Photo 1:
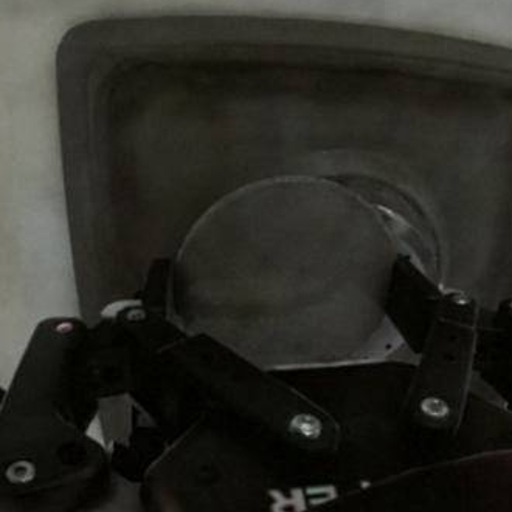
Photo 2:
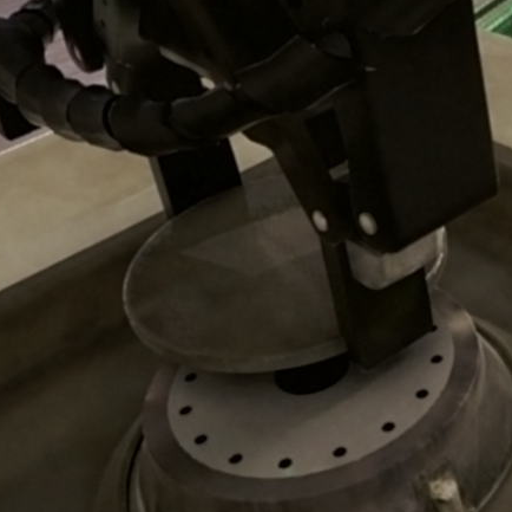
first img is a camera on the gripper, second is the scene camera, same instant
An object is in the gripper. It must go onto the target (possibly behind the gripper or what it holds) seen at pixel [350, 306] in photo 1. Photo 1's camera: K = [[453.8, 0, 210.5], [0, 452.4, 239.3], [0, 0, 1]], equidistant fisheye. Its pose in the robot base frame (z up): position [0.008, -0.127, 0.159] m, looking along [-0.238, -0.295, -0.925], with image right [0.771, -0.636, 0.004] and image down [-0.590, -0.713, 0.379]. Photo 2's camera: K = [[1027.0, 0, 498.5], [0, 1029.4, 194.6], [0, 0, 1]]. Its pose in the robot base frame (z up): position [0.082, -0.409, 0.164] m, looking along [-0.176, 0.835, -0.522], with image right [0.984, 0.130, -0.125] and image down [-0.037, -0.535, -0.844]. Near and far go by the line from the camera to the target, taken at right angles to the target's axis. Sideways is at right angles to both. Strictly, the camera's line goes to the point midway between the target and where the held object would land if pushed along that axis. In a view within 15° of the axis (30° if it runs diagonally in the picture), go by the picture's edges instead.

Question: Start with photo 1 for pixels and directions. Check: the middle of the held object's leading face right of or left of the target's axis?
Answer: Left
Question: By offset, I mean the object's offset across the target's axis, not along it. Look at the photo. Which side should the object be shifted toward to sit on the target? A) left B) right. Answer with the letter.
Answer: B
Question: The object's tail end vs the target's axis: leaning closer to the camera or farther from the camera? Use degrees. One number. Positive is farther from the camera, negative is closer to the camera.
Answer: 0
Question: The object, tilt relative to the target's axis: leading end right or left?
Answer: Left
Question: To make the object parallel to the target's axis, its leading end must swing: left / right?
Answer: Right
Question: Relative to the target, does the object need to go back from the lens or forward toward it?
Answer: Back from the lens, 25.7 mm.
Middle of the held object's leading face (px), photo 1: [287, 286]
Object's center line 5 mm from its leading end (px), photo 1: [290, 293]
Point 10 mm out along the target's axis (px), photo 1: [357, 320]
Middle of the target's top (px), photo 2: [312, 368]
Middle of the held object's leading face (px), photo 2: [290, 266]
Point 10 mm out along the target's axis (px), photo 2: [302, 335]
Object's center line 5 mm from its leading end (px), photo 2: [286, 250]
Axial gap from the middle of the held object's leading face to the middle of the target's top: 0.89 cm
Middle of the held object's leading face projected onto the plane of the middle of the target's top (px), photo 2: [297, 293]
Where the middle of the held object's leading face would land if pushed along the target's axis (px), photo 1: [284, 275]
